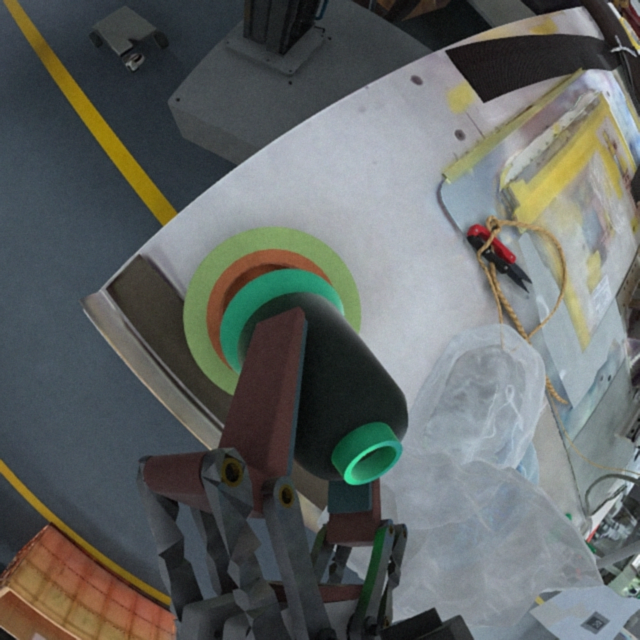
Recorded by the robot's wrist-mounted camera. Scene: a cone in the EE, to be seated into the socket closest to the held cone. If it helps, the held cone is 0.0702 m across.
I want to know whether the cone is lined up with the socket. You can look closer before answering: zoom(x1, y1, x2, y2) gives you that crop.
zoom(140, 250, 450, 560)
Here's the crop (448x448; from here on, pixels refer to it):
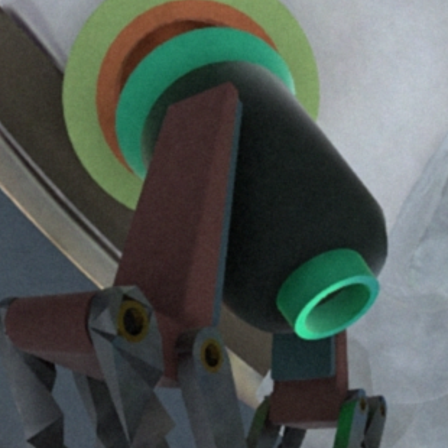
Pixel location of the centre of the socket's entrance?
[193, 98]
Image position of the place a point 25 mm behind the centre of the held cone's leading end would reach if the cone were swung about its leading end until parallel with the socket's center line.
[215, 129]
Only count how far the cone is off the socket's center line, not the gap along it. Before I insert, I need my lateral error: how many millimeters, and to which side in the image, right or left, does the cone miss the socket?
3.0 mm, right
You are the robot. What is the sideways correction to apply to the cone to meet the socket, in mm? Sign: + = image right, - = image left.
-3.0 mm
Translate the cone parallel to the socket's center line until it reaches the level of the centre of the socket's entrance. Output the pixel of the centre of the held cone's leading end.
[200, 105]
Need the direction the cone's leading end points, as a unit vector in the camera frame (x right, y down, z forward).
[-0.38, -0.46, 0.80]
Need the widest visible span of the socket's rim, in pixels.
161
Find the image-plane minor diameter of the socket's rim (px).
156
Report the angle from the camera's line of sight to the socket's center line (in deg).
8
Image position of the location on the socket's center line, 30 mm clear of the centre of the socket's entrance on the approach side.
[199, 108]
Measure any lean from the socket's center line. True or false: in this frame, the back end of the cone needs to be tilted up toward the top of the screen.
True
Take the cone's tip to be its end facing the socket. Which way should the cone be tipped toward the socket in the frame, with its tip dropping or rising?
dropping
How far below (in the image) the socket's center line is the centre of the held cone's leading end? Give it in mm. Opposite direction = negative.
3.0
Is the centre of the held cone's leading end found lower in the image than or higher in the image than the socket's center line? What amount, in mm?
3.0 mm lower
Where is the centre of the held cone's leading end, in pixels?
[207, 116]
